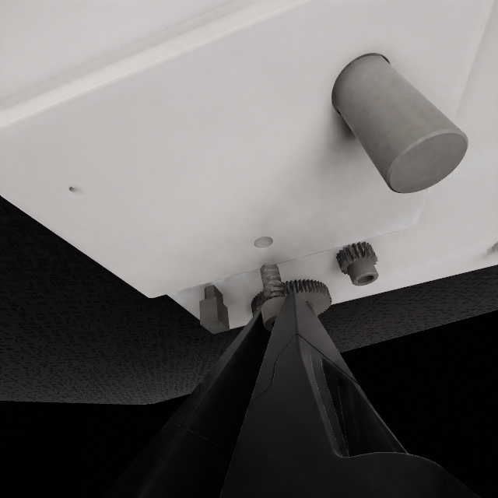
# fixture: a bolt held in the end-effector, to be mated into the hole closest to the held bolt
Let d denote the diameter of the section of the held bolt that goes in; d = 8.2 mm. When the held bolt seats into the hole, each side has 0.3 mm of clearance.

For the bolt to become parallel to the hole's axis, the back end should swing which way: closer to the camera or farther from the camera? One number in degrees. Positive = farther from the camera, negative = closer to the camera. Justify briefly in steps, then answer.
If it were straight, the bolt would be seen about 59° from end-on
It's seen about 48° from end-on
Its back end leans 59 - 48 = 11° closer to the camera, so its leading end points farther from the camera
Final answer: 11
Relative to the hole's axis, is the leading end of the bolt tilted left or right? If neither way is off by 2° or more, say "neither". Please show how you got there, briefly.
Leading end at (269, 268)
20 mm back along its center line: (277, 305)
If it were straight, that would be at (277, 310)
The difference has a component of 0.0 px right
At about 2.5 px/mm, that's 0.0 / 2.5 = 0.0 mm
Its back end leans asin(0.0 / 20) = 0° that way
Final answer: neither
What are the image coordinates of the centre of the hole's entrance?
(263, 242)
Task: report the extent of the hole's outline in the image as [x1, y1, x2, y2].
[254, 236, 272, 248]
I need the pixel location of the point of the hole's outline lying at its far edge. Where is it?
(264, 248)
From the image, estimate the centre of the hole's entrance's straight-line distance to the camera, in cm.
13.2 cm
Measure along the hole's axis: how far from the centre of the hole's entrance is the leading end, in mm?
14.9 mm
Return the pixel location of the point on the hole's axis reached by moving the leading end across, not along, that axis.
(269, 268)
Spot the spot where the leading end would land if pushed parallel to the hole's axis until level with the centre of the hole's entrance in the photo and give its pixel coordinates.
(263, 242)
